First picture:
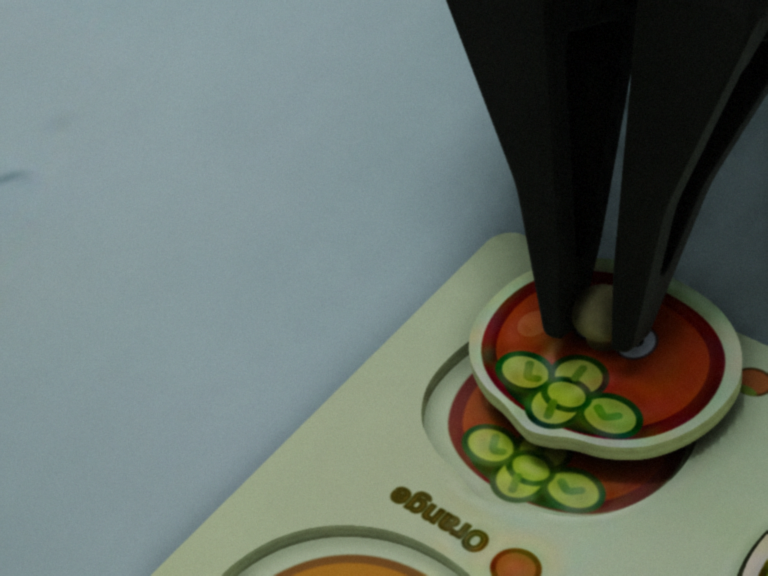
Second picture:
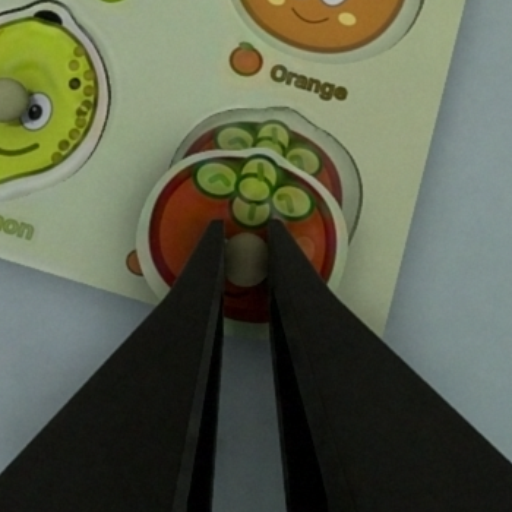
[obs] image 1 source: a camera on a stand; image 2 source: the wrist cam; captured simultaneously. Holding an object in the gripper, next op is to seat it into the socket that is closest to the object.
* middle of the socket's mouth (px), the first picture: [559, 412]
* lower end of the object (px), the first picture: [604, 362]
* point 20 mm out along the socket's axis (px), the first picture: [551, 344]
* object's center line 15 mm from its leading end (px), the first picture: [600, 310]
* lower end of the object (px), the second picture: [241, 236]
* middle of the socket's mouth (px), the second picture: [263, 194]
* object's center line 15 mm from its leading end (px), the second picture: [242, 250]
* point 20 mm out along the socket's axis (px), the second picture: [269, 204]
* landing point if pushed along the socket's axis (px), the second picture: [241, 232]
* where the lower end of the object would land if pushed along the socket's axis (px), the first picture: [605, 381]

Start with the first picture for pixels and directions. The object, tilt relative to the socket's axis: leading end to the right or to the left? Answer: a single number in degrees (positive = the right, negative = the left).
0

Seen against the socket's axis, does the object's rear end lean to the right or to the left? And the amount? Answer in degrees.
0°

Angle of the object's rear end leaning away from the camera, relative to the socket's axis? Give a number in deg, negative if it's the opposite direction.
-1

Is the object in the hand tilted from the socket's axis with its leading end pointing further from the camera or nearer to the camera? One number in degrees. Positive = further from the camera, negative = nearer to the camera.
1

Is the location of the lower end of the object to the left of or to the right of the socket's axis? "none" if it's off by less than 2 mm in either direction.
right

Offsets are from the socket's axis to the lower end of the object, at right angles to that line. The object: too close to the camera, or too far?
Too far

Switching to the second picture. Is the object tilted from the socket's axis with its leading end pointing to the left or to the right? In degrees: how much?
right, 1°
